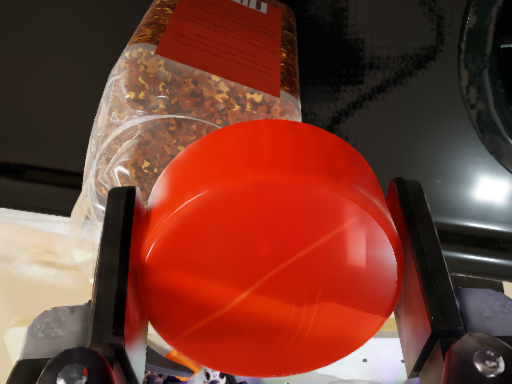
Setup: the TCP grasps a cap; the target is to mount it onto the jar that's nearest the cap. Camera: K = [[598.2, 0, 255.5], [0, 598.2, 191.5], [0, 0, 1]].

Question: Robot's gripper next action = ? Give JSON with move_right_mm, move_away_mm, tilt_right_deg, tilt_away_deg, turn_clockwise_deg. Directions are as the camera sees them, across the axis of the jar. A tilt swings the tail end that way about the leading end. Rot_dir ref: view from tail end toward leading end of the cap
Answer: {"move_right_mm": -22.7, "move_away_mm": 13.8, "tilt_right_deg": -5, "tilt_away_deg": 2, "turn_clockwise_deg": 0}

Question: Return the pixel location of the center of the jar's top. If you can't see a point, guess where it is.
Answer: (168, 247)

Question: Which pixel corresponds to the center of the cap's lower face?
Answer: (265, 227)

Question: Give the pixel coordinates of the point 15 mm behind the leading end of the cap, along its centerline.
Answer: (271, 268)

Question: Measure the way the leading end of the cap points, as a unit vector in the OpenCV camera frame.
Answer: [-0.06, -0.54, 0.84]

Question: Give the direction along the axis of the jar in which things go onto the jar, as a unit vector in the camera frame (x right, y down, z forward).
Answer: [0.03, -0.55, 0.83]

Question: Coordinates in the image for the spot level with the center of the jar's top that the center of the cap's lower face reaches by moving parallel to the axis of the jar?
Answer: (266, 215)
